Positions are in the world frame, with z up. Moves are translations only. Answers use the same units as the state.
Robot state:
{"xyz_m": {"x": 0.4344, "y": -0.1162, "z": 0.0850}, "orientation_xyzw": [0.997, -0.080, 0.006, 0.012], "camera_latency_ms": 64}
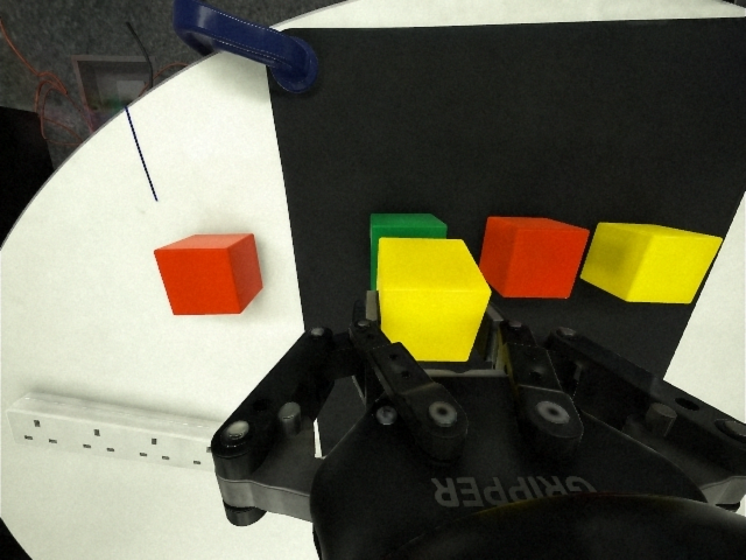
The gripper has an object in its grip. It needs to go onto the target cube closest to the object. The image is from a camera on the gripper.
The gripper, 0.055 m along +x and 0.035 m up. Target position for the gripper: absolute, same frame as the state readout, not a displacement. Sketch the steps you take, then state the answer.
Now at {"x": 0.4344, "y": -0.1162, "z": 0.0850}
Move by {"x": 0.0550, "y": 0.0000, "z": 0.0350}
x: 0.4344 + 0.0550 = 0.4894
y: -0.1162 + 0.0000 = -0.1162
z: 0.0850 + 0.0350 = 0.1200
Answer: {"x": 0.4894, "y": -0.1162, "z": 0.1200}
